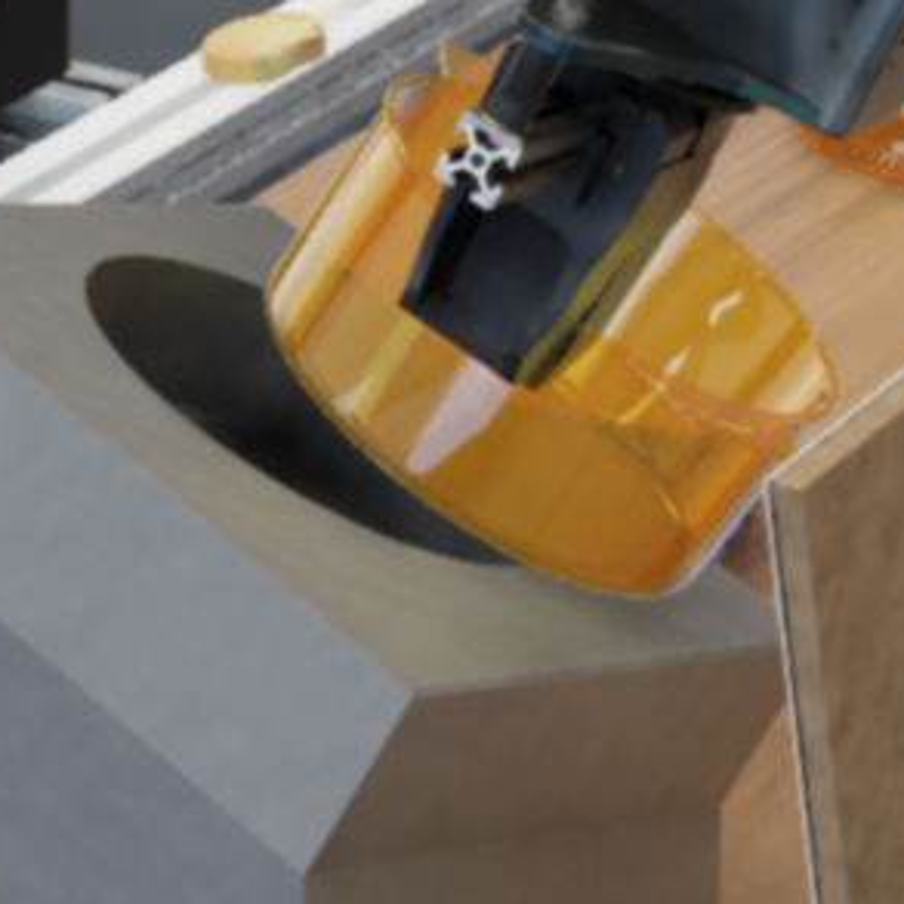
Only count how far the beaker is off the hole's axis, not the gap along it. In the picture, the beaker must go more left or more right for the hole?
More left
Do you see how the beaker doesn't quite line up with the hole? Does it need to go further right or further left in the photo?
It needs to go further left.
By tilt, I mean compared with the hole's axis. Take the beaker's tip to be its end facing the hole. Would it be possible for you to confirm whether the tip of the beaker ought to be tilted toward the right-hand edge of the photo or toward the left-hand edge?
It ought to be tilted toward the right-hand edge.
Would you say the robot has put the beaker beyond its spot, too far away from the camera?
Yes
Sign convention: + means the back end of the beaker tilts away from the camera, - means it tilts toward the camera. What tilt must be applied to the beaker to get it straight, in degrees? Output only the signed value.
+2
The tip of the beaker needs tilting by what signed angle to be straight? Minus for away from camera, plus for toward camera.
+2°
